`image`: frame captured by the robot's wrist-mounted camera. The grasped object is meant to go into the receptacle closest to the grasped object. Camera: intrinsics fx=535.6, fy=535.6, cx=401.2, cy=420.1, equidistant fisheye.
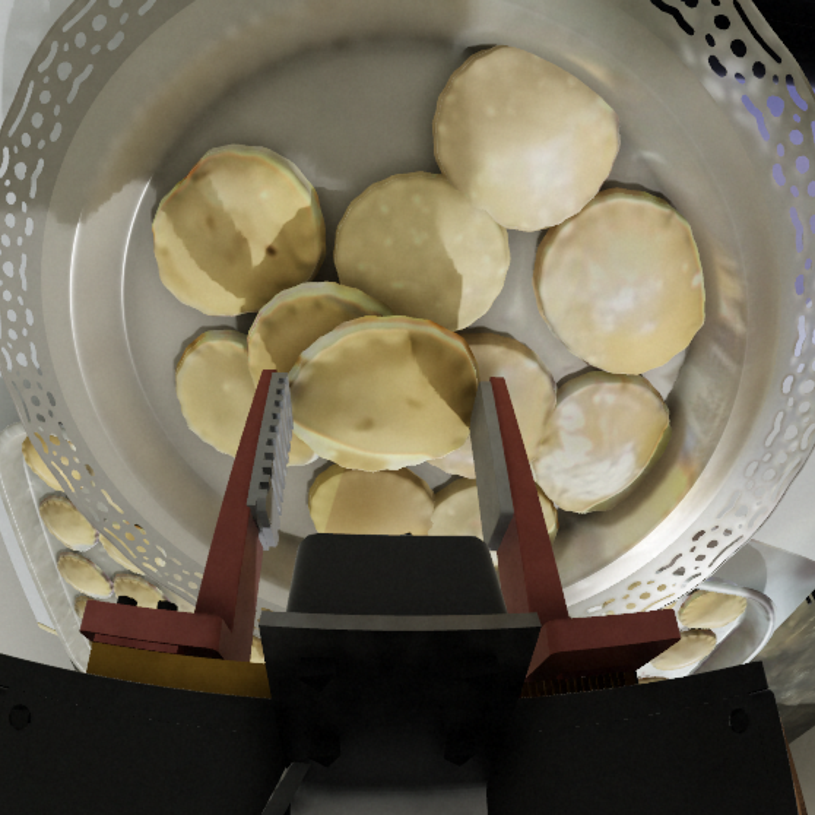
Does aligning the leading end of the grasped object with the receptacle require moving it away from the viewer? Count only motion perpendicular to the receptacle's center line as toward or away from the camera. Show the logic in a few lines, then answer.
Leading end at x=380, y=400, receptacle at x=382, y=383
Gap along the axis ≈ 6.7 mm
Pushed straight in, it lands at x=383, y=388
Its miss has a component of 4.3 px away from the viewer
Scale that way ≈ 3.0 px/mm
Offset = 4.3 / 3.0 = 1.4 mm
Answer: No
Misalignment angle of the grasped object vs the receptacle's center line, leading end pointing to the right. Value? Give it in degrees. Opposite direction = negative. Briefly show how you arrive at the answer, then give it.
Leading end at x=380, y=400
10 mm back along its center line: x=380, y=420
If it were straight, that would be at x=375, y=419
The difference has a component of 5.0 px to the right
At about 3.81 px/mm, that's 5.0 / 3.81 = 1.3 mm
Its rear end leans asin(1.3 / 10) = 7° that way, so its leading end points to the left
Answer: -7
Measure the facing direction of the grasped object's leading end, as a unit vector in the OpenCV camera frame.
[-0.04, -0.56, 0.83]
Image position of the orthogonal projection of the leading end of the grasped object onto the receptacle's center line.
x=379, y=395
